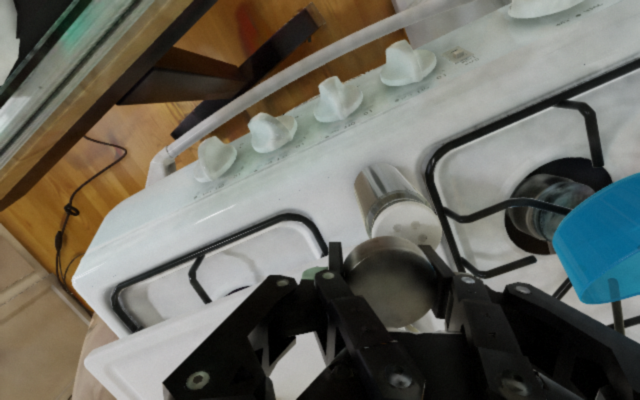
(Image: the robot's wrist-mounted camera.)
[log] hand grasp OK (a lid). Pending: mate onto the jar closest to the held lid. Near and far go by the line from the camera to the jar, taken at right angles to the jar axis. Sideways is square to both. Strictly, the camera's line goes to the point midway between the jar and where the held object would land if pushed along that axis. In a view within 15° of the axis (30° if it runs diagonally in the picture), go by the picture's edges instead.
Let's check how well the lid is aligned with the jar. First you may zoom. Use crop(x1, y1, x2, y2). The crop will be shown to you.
crop(270, 160, 500, 390)
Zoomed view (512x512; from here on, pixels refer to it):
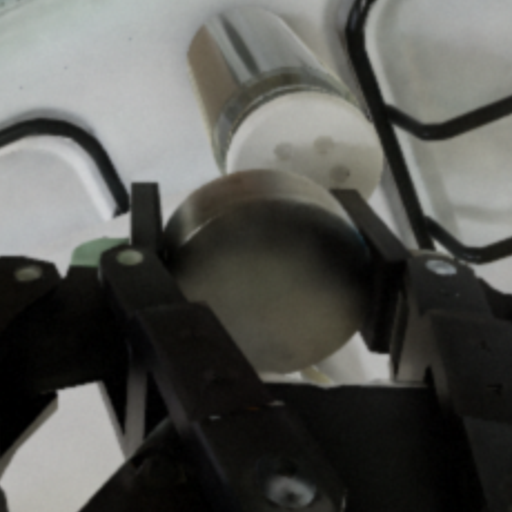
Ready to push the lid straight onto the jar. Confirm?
No. Move the lid 19.2 mm right. Then guide it straight on.
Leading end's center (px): (255,255)
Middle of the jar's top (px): (306,171)
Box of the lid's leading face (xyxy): [157, 167, 353, 335]
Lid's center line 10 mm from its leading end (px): (264,282)
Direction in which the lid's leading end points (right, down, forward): [0.01, -0.33, 0.95]
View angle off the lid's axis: 34.9°
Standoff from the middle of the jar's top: 25.1 mm
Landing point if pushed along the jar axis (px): (236,198)
